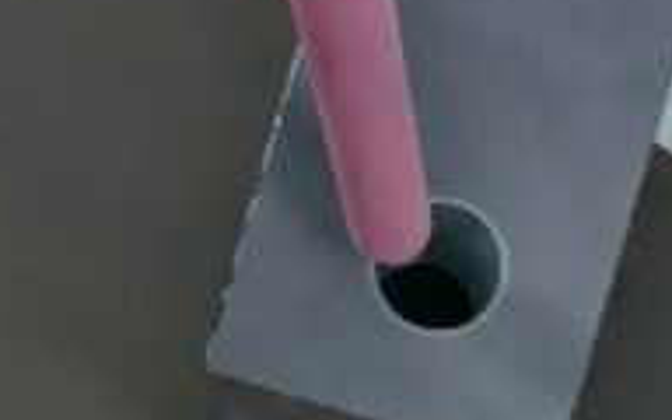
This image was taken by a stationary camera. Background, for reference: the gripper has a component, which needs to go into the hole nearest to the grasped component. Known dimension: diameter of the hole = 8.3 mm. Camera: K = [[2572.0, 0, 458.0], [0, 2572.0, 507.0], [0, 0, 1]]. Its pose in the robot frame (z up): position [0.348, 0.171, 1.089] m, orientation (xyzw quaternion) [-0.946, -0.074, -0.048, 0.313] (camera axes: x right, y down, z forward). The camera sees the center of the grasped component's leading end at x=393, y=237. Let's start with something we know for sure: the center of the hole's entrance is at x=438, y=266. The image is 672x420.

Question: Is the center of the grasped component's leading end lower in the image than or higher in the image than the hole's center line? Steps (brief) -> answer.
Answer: Leading end at x=393, y=237, hole at x=438, y=266
Gap along the axis ≈ 3.5 mm
Pushed straight in, it lands at x=391, y=243
Its miss has a component of 22.4 px toward the top of the picture
Scale that way ≈ 15.22 px/mm
Offset = 22.4 / 15.22 = 1.5 mm
=> Higher
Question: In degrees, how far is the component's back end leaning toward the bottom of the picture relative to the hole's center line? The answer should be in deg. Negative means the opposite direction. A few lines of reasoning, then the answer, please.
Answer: Leading end at x=393, y=237
10 mm back along its center line: x=376, y=160
If it were straight, that would be at x=397, y=217
The difference has a component of 58.9 px toward the top of the picture
At about 16.5 px/mm, that's 58.9 / 16.5 = 3.6 mm
Its back end leans asin(3.6 / 10) = 21° that way, so its leading end points toward the bottom of the picture
=> -21
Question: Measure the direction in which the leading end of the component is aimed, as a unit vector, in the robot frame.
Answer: [0.18, 0.27, -0.95]
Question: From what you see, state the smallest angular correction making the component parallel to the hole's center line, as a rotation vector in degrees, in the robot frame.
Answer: [19, 9, 6]
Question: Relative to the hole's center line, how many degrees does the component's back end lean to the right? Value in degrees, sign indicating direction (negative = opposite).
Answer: -7
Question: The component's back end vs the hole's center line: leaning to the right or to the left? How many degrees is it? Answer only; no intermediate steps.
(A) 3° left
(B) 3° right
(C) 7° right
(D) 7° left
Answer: D
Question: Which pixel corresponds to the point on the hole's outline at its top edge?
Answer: x=438, y=202
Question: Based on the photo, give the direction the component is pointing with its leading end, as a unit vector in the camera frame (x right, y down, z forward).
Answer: [0.08, 0.37, 0.93]
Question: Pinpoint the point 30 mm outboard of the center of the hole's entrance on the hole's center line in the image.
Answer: x=461, y=206
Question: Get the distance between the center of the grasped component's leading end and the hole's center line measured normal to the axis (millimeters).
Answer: 3.4
